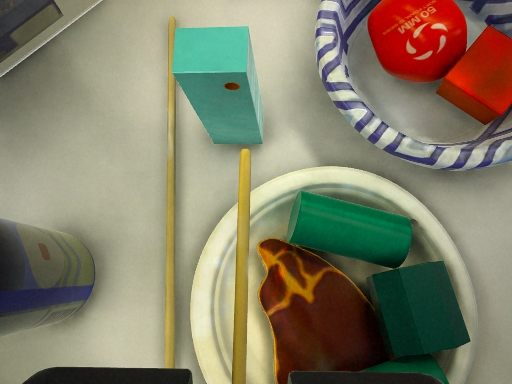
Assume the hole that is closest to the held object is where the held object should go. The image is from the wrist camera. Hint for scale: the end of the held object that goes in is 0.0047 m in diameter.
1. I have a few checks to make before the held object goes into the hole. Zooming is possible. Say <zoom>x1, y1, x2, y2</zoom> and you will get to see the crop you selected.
<zoom>160, 60, 350, 250</zoom>
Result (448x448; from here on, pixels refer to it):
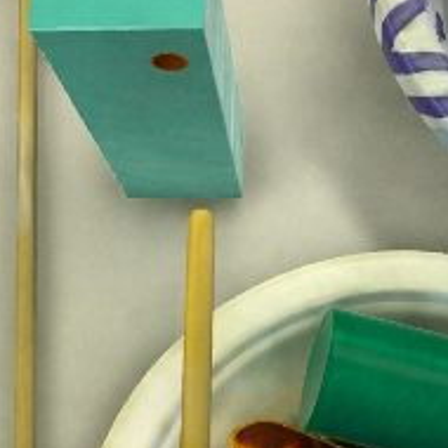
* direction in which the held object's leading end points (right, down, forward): [0.02, -0.97, 0.23]
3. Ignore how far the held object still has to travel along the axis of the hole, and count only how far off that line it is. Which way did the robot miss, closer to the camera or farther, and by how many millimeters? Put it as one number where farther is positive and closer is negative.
-2.5 mm
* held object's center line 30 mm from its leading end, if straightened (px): (194,386)
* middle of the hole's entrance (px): (169,62)
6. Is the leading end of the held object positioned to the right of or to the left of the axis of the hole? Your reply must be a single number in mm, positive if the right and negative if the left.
7.0
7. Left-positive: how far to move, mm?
7.0 mm
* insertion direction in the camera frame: [0.04, -0.98, 0.21]
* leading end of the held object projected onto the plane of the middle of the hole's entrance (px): (208,58)
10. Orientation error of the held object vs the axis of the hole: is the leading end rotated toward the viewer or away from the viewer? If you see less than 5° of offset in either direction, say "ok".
ok
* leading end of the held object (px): (201,212)
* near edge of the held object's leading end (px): (202,207)
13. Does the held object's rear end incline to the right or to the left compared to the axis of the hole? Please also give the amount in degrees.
right, 1°
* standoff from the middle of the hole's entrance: 28.9 mm
